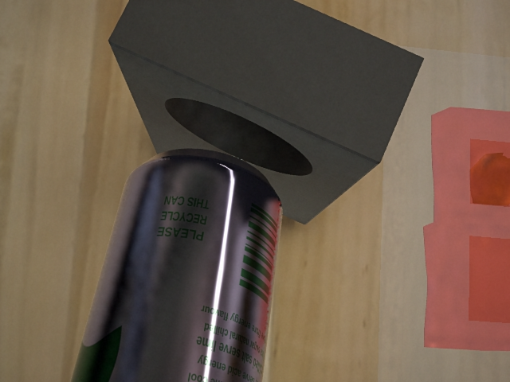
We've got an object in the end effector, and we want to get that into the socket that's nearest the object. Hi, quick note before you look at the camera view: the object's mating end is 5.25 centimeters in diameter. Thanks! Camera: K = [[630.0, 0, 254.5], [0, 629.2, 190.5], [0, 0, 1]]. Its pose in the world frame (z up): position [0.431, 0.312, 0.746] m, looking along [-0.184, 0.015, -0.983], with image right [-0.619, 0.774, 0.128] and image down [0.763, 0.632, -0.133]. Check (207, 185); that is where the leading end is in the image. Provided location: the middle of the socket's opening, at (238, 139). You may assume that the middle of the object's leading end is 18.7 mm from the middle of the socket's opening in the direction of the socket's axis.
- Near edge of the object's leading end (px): (216, 149)
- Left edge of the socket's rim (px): (164, 104)
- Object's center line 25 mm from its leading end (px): (193, 252)
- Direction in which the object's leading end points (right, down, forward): [0.13, -0.85, 0.51]
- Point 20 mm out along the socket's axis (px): (213, 192)
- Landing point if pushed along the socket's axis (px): (230, 136)
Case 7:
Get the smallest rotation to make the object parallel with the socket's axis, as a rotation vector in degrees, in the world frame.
[-5, 21, -13]
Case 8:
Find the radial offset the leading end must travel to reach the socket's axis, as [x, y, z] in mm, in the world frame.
[-0.7, 2.7, 0.7]
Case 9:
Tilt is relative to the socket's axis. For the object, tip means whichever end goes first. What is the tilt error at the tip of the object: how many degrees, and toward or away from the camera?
22° away from the camera
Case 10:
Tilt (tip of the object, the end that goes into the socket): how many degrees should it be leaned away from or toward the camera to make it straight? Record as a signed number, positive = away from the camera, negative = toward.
-22°
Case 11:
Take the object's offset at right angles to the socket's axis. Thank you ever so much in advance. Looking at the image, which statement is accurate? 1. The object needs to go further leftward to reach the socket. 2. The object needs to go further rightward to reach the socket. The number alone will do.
2
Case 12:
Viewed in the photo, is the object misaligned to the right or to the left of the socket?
Left
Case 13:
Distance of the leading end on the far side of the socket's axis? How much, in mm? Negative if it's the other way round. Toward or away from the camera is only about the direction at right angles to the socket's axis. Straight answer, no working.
+0.7
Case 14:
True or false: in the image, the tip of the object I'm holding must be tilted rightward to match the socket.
True
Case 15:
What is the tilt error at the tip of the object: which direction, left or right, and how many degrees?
Left, 12°
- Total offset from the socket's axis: 2.9 mm
